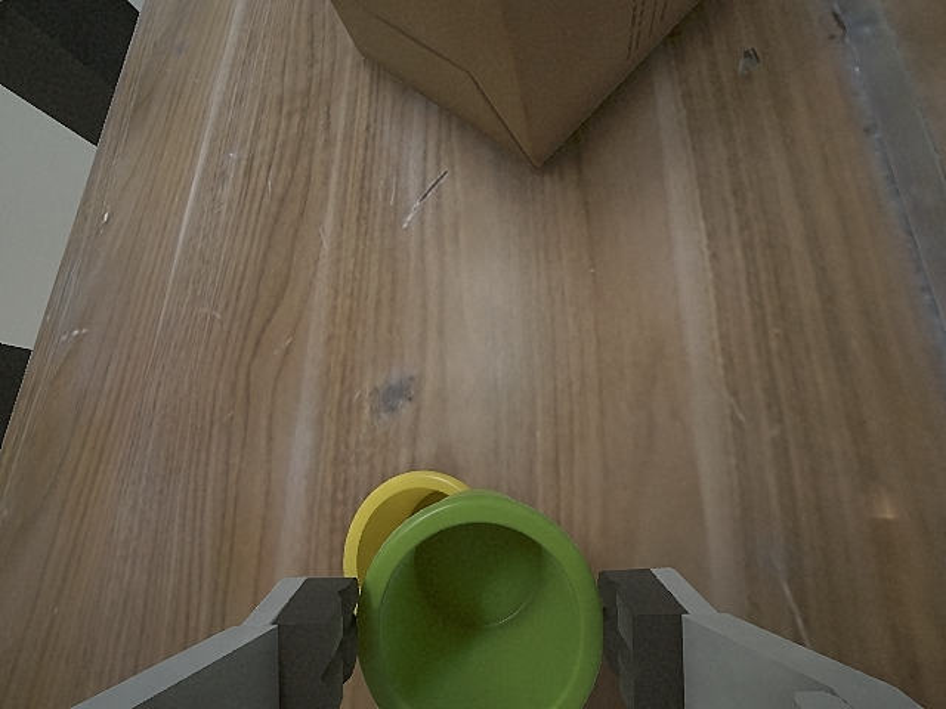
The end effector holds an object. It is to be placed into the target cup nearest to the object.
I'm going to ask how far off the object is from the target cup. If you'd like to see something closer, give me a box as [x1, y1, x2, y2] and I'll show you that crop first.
[340, 209, 840, 709]
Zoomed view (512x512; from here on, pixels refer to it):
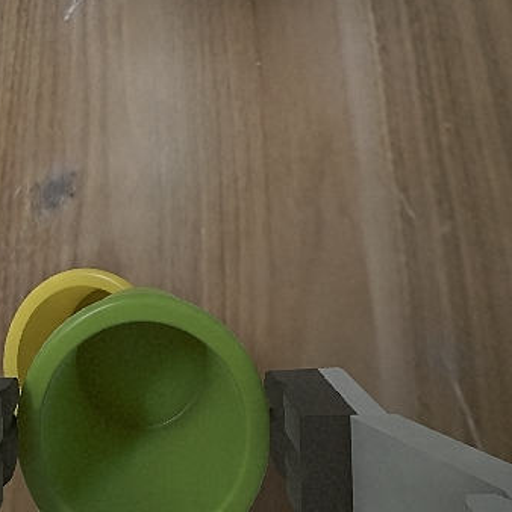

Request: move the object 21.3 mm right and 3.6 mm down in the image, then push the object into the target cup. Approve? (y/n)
No. That move goes the wrong way. Swing the object's tail end 14° left and 9° up in the image, pivoting on its leading end. Move the object 21.3 mm left and 3.6 mm down in the image. Then guide it straight in.
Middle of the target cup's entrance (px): [80, 360]
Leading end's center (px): [141, 356]
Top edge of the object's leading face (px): [141, 286]
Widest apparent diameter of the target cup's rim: 158 px
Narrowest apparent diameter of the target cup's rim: 133 px
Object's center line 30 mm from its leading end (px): [142, 412]
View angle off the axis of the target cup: 25°
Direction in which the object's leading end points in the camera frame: [0.01, 0.11, 0.99]
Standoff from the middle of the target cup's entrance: 5.9 mm
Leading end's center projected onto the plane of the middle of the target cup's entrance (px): [146, 352]
